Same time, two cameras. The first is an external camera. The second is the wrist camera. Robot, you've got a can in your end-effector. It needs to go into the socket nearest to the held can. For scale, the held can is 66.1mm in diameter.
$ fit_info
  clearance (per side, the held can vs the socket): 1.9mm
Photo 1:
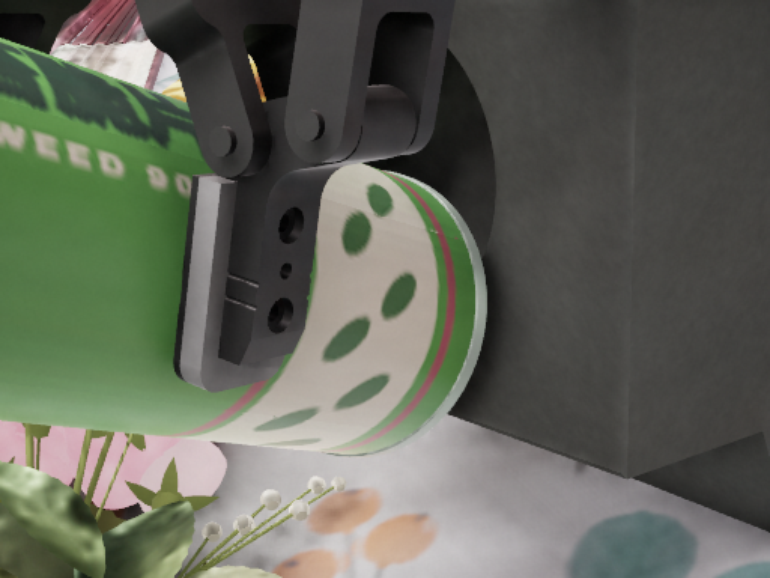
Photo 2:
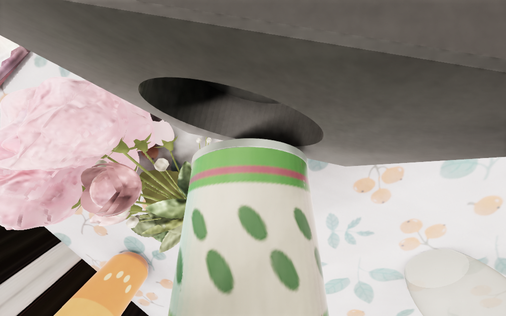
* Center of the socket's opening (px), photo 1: [393, 166]
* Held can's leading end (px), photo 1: [364, 313]
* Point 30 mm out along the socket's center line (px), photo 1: [290, 183]
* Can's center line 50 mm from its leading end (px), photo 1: [224, 283]
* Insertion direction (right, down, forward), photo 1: [0.77, -0.17, 0.61]
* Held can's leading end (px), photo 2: [250, 167]
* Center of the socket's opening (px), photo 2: [235, 125]
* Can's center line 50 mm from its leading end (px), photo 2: [249, 264]
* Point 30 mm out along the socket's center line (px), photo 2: [219, 195]
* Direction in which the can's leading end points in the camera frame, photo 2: [0.00, -0.91, 0.42]
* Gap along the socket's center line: 16 mm
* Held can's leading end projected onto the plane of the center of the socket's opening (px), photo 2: [255, 142]
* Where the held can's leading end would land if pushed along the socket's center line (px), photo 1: [415, 301]

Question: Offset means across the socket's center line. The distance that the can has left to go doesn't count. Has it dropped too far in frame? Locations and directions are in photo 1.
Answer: Yes

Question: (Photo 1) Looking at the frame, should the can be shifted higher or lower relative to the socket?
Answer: Higher

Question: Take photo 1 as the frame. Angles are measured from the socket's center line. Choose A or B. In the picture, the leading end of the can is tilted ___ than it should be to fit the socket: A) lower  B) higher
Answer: A

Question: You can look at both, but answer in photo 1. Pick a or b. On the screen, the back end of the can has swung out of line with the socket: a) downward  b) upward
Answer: b

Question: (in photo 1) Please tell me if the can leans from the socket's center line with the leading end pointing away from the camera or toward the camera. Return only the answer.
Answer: Away

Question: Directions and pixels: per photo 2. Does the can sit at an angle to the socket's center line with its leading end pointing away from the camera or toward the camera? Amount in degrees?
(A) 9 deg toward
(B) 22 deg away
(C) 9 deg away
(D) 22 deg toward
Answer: B

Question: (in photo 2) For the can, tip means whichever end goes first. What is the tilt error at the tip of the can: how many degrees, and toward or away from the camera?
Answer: 22° away from the camera
